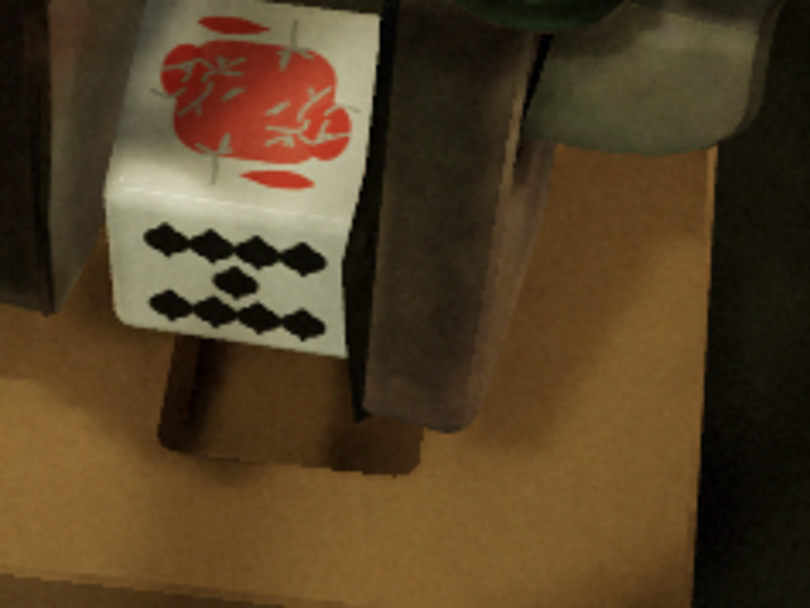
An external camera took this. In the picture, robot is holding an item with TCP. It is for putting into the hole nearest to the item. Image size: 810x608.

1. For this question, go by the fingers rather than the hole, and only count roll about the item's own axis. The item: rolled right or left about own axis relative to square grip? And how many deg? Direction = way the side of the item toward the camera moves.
10° right

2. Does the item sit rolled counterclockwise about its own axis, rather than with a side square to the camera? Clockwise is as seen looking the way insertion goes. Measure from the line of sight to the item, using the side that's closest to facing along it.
No

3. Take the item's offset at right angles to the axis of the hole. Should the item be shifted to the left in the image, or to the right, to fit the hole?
It should be shifted to the right.

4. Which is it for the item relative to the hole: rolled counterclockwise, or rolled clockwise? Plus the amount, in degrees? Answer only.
1° clockwise

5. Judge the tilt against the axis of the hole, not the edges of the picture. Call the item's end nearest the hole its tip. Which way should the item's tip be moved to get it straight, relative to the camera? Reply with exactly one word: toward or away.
toward

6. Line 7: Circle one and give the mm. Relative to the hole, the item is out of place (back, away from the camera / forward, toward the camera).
Forward, toward the camera, 1.6 mm

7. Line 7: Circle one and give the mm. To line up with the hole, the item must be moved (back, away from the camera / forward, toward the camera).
Back, away from the camera, 1.6 mm

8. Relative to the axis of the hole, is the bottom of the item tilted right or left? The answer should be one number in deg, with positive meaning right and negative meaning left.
-2
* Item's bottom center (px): (257, 241)
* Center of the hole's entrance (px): (300, 356)
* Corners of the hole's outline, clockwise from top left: (193, 243), (443, 263), (417, 478), (153, 451)
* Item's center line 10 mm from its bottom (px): (253, 153)
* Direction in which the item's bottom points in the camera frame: [0.13, 0.61, 0.78]
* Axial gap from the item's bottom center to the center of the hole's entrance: 15.0 mm
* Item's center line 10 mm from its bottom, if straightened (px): (247, 142)
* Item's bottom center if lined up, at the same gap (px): (287, 219)
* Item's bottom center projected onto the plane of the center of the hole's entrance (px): (272, 378)
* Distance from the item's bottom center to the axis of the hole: 2.6 mm
